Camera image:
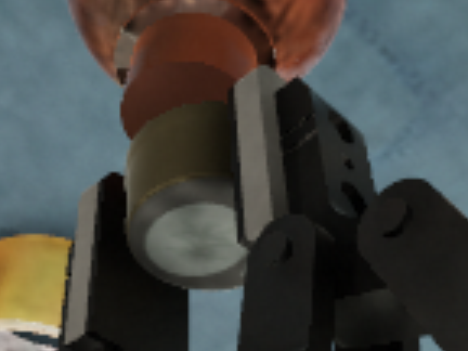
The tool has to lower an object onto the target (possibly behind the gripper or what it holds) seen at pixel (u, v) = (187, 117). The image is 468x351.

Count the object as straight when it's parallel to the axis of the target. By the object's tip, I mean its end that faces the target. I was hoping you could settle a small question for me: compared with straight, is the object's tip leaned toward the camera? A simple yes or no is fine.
Yes
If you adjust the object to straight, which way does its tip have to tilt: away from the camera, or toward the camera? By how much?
Away from the camera, 4 degrees
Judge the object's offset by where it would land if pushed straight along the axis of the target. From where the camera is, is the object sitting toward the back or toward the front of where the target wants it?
back
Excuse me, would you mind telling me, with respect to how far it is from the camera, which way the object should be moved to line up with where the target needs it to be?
Nearer the camera
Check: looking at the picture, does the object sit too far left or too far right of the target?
Too far right
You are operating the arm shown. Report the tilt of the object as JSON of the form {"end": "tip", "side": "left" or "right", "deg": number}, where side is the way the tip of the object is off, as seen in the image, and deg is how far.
{"end": "tip", "side": "left", "deg": 5}
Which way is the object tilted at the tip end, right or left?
Left
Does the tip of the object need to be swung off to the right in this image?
Yes.
